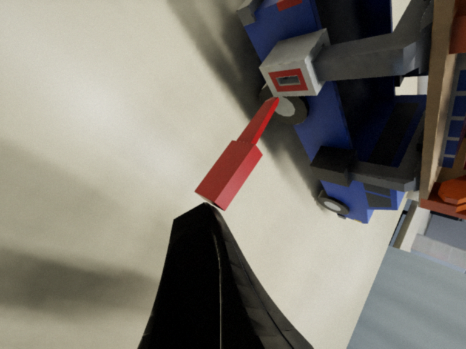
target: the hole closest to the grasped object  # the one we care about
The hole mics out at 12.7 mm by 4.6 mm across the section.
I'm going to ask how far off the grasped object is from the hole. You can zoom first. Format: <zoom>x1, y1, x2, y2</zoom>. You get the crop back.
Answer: <zoom>230, 40, 330, 140</zoom>
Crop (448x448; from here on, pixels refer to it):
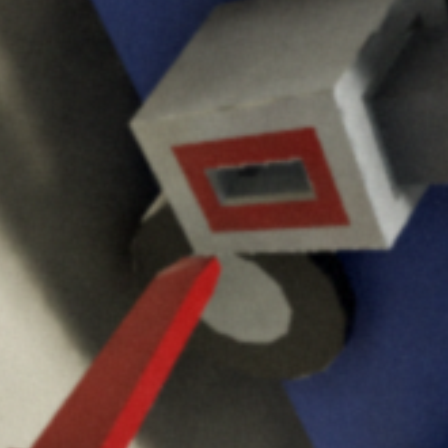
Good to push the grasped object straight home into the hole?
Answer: Not yet. Move the grasped object 9 mm closer to the camera. Then slide it straight in.
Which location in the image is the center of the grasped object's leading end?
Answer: (201, 262)
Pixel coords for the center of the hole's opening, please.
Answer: (258, 184)
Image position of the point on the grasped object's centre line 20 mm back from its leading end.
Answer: (122, 373)
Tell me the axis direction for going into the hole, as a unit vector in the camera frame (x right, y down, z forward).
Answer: [0.55, -0.80, 0.25]
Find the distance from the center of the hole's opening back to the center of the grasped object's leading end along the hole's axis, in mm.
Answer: 7
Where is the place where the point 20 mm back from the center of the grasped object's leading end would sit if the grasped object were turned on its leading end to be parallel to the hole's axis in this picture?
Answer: (122, 373)
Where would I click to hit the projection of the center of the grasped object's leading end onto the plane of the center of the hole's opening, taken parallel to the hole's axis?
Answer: (229, 223)
